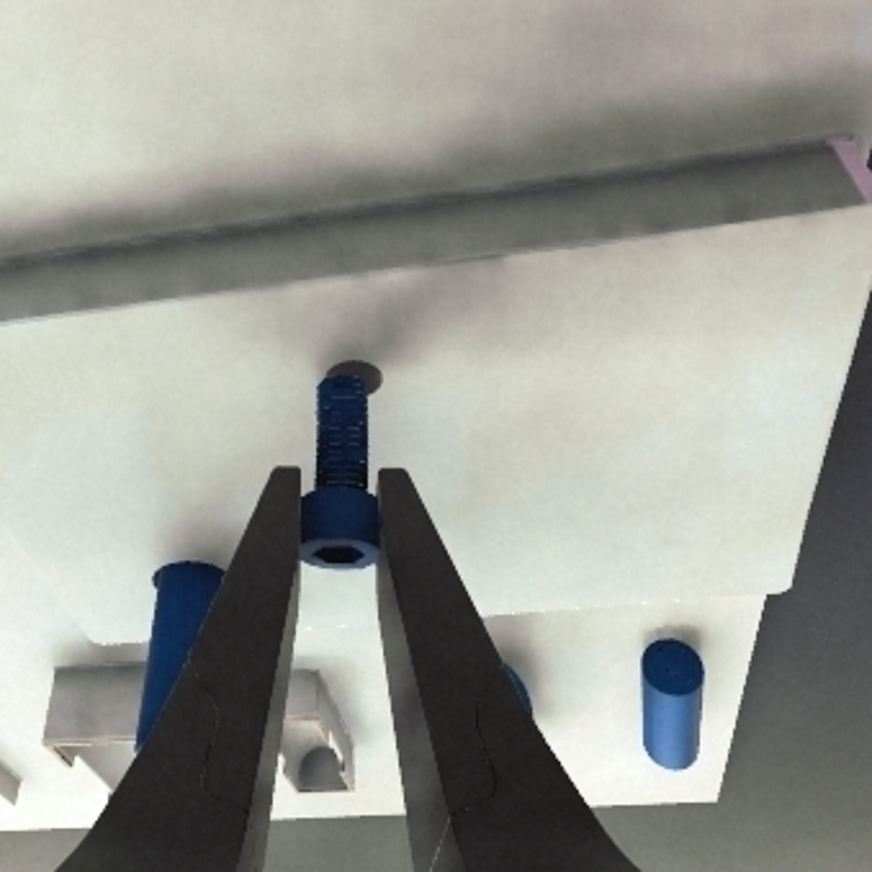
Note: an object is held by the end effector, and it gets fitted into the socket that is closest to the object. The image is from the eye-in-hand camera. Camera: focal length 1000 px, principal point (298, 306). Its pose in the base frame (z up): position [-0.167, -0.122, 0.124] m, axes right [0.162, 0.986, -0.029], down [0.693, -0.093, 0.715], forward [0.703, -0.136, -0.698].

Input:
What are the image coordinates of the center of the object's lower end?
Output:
(342, 385)
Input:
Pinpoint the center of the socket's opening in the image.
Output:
(354, 379)
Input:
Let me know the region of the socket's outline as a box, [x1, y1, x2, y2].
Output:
[325, 361, 382, 397]
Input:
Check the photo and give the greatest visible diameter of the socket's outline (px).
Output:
56 px
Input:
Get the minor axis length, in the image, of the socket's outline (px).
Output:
36 px
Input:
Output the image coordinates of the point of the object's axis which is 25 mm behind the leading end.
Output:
(339, 535)
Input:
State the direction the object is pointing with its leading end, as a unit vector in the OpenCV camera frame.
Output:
[0.04, -0.82, 0.57]
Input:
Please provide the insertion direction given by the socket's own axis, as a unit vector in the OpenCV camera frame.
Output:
[0.03, -0.72, 0.70]
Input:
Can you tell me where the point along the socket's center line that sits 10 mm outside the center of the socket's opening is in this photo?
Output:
(354, 430)
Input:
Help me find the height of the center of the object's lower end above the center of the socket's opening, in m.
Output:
0.0015 m
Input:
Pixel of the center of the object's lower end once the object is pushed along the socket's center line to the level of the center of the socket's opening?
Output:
(342, 378)
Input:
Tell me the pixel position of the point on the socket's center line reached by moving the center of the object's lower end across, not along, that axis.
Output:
(354, 387)
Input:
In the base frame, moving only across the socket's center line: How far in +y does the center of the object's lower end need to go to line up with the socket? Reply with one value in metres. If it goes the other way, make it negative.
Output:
0.0018
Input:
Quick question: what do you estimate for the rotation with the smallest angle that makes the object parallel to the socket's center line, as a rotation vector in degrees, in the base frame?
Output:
[-2, -9, 0]
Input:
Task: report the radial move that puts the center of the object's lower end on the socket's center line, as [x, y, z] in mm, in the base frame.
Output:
[0.7, 1.8, 0.0]
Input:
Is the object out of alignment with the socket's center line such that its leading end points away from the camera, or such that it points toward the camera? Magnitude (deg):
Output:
Toward, 9°
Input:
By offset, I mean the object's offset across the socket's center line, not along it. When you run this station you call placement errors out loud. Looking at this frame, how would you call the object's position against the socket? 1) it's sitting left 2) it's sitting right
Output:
1
